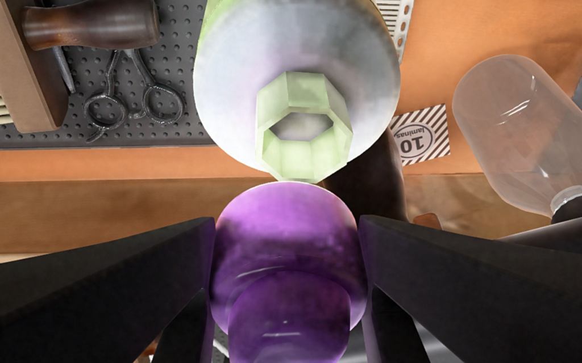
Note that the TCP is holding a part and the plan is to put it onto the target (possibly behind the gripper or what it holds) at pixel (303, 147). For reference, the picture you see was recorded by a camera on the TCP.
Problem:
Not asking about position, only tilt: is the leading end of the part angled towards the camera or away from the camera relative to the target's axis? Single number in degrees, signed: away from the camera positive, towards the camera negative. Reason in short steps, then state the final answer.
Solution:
If it were straight, the part would be seen about 47° from end-on
It's seen about 44° from end-on
Its rear end leans 47 - 44 = 3° towards the camera, so its leading end points away from the camera
Final answer: 3

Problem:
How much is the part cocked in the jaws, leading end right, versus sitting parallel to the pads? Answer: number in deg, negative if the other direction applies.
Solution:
-1

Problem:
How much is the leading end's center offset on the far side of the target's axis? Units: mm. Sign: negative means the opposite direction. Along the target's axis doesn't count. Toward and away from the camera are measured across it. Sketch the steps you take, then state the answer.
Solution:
Leading end at (285, 233), target at (303, 147)
Gap along the axis ≈ 20.3 mm
Pushed straight on, it lands at (282, 167)
Its miss has a component of 18.1 px away from the camera
Scale that way ≈ 3.5 px/mm
Offset = 18.1 / 3.5 = 5.2 mm
Final answer: 5.2

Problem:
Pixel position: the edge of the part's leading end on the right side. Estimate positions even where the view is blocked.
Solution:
(356, 228)

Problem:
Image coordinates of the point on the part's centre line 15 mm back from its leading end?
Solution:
(288, 295)

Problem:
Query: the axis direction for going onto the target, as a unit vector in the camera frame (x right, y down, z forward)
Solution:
[-0.05, -0.66, 0.75]

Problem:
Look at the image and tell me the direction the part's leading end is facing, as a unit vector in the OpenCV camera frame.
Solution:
[-0.04, -0.62, 0.78]

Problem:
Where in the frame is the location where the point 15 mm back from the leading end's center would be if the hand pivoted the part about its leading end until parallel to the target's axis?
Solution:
(289, 297)

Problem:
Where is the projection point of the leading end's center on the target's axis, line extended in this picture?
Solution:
(310, 212)
